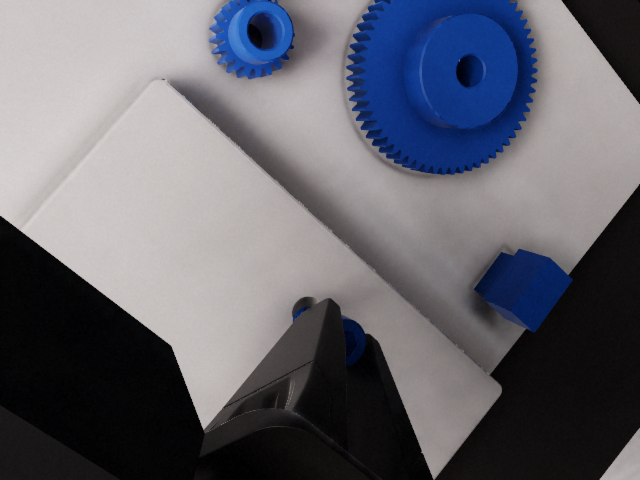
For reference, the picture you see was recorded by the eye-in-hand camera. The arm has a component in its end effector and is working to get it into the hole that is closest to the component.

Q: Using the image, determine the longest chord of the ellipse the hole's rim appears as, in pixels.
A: 31 px

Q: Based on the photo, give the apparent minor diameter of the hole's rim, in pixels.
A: 27 px

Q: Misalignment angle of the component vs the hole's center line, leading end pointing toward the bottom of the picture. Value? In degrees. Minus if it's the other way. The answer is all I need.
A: 3

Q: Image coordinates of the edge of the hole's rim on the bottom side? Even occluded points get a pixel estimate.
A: (307, 326)

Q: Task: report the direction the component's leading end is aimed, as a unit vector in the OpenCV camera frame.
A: [-0.37, -0.11, 0.92]

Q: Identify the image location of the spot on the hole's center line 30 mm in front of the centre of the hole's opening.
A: (344, 343)

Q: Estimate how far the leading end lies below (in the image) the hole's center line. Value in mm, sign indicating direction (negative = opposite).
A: 2

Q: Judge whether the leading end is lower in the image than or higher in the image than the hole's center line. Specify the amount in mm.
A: Lower, 2 mm

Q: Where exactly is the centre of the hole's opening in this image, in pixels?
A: (307, 311)

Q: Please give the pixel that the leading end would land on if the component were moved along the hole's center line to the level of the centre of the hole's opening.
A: (303, 317)

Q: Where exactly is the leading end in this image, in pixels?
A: (305, 319)

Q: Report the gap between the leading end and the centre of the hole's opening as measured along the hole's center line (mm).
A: 2 mm

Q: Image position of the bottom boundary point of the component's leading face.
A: (305, 333)

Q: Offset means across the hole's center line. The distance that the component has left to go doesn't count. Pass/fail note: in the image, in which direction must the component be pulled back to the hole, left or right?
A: Right

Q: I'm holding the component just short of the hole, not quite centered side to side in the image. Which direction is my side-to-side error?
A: Leftward.
